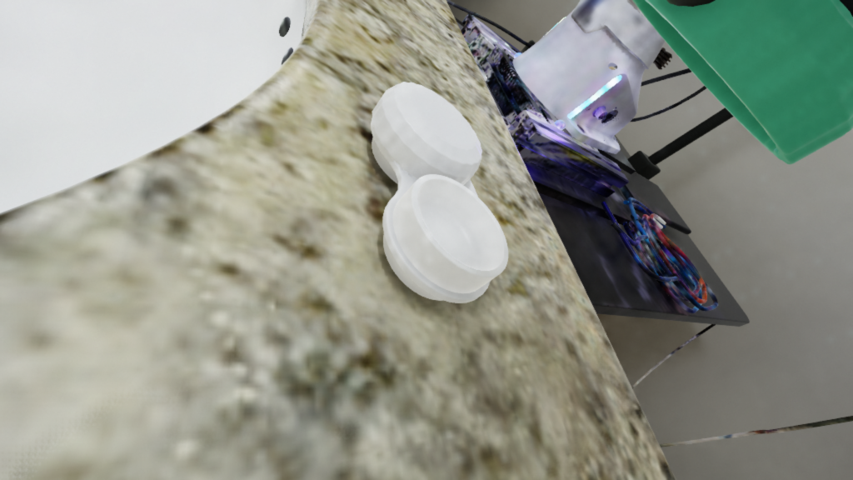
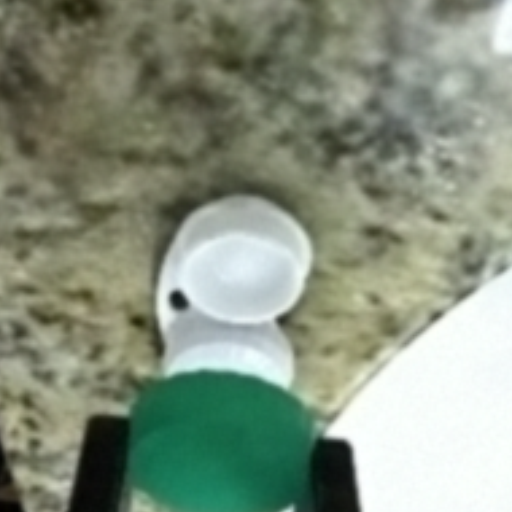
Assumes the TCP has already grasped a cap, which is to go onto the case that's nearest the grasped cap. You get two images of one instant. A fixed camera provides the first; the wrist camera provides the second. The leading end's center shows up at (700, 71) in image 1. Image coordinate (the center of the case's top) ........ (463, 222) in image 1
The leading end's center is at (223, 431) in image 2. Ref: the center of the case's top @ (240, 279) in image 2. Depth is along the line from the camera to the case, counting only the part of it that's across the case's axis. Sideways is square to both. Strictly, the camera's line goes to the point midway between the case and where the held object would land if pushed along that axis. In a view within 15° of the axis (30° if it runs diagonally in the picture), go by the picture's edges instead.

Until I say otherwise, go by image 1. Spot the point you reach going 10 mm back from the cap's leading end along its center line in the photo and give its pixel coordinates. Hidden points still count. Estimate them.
(789, 2)
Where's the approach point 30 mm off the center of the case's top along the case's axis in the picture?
(577, 120)
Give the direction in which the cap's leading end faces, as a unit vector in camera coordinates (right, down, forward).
[-0.60, 0.54, 0.59]
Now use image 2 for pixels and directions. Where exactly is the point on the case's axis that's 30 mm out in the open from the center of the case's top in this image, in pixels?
(227, 389)
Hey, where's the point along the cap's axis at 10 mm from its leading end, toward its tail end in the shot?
(216, 482)
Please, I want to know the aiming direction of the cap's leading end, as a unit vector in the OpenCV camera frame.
[0.11, -0.80, 0.59]
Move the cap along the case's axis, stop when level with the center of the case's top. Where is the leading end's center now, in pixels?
(243, 250)
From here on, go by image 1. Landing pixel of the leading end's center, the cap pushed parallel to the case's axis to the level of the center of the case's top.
(472, 253)
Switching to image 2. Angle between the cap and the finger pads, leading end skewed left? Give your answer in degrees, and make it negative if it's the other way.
-4
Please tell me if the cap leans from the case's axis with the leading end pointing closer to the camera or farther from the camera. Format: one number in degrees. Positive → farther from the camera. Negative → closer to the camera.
0
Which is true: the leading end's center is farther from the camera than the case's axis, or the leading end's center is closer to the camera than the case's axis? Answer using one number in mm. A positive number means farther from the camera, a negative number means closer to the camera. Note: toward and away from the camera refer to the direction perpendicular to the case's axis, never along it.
-8.3
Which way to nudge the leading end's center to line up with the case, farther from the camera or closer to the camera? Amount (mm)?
Farther, 8.3 mm
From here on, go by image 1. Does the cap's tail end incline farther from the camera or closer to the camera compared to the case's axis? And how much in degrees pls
0 degrees
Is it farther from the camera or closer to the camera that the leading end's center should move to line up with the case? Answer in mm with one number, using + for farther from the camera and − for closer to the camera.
5.4
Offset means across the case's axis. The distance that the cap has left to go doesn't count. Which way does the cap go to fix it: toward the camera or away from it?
Away from the camera, 5.4 mm.
